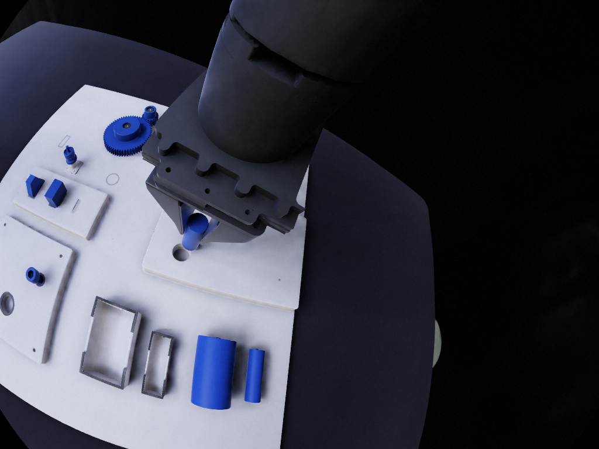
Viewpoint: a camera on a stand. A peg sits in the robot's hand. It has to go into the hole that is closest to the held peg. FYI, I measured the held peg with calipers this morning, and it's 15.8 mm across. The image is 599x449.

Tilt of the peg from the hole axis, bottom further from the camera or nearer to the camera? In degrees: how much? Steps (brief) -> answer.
If it were straight, the peg would be seen about 22° from end-on
It's seen about 18° from end-on
Its top leans 22 - 18 = 4° nearer to the camera, so its bottom points further from the camera
Answer: 4° further
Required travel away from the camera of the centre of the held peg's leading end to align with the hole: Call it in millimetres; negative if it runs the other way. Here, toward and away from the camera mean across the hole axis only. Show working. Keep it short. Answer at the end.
Bottom at (190, 242), hole at (181, 252)
Gap along the axis ≈ 4.0 mm
Pushed straight in, it lands at (190, 243)
Its miss has a component of 9.2 px further from the camera
Scale that way ≈ 1.04 px/mm
Offset = 9.2 / 1.04 = 8.8 mm
Answer: -8.8
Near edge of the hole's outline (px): (180, 261)
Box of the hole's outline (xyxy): [172, 243, 190, 261]
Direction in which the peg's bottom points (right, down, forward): [-0.51, 0.35, 0.78]
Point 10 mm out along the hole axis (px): (181, 248)
